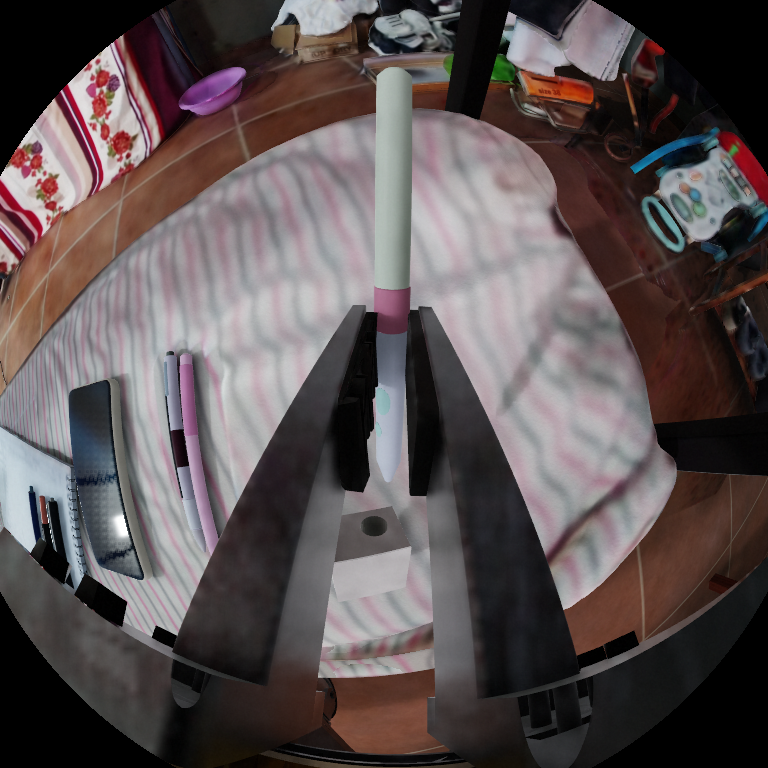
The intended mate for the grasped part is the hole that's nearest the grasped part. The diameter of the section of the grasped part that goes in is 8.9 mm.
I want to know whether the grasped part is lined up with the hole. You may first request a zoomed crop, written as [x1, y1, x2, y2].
[310, 420, 490, 600]
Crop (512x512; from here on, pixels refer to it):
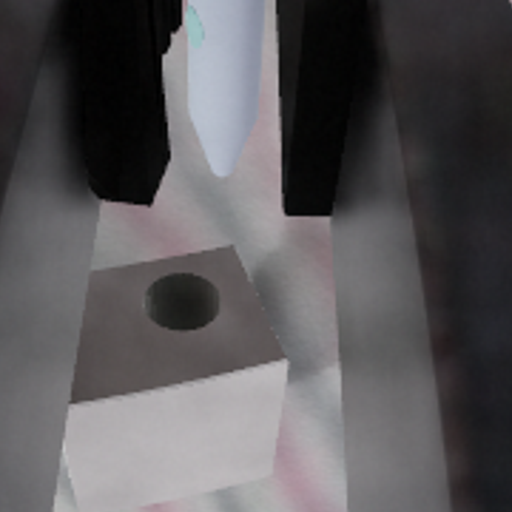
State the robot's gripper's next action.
Swing the grasped part's tail end 9° away from the camera, pivoting on its leading end. Move the grasped part 5.4 mm left and 5.9 mm towards the camera. Then push it straight in.
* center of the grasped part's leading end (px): [222, 168]
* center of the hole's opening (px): [182, 301]
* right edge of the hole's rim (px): [221, 302]
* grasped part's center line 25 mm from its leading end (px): [225, 34]
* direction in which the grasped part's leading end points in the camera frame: [-0.01, 0.85, 0.53]
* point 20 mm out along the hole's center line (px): [182, 207]
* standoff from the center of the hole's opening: 21.9 mm
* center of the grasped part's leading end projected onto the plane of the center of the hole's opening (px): [218, 273]
